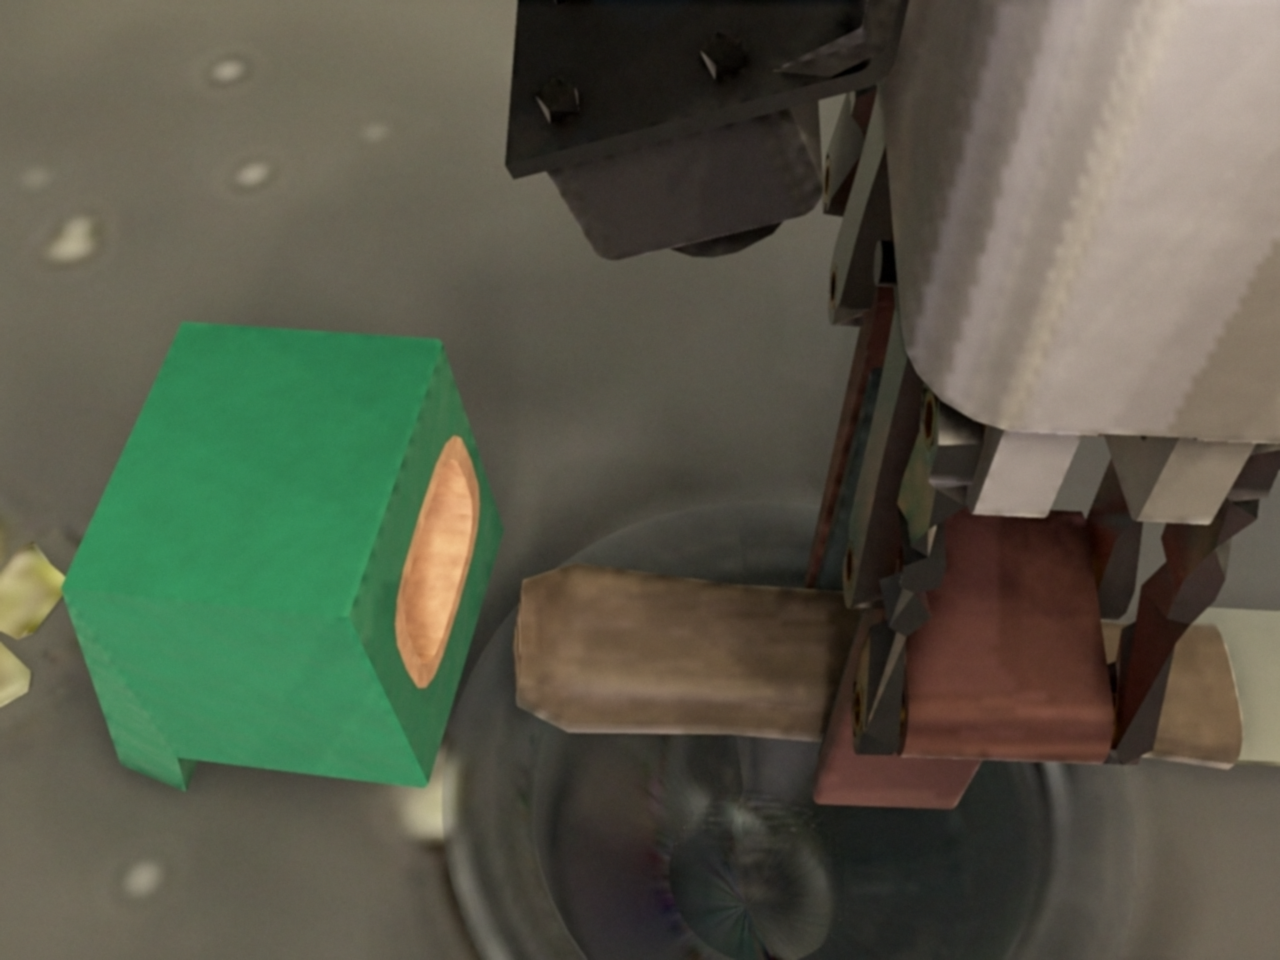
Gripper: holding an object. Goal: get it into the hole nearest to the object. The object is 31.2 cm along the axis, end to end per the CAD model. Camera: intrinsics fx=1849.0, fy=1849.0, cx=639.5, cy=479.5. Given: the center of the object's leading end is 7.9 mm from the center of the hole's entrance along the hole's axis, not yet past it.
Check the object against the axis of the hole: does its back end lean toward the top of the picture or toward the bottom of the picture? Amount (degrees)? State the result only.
1° up
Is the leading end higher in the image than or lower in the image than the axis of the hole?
Lower
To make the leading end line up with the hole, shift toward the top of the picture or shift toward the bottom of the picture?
Up
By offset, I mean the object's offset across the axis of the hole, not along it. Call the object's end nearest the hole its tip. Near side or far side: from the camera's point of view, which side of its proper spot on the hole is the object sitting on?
Far side
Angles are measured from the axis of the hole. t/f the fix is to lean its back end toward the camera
true
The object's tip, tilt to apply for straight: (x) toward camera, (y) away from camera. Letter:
y
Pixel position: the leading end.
(512, 641)
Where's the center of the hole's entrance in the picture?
(439, 560)
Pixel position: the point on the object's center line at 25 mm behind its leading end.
(682, 653)
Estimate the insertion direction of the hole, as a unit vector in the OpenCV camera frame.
[-0.97, -0.08, 0.23]
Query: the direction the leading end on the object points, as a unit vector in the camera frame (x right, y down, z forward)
[-0.99, -0.08, -0.09]
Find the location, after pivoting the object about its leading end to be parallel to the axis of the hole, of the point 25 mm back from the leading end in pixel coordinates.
(679, 658)
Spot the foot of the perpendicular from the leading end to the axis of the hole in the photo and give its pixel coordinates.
(493, 565)
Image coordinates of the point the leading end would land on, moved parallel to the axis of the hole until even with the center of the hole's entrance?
(461, 635)
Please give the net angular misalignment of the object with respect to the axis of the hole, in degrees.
18
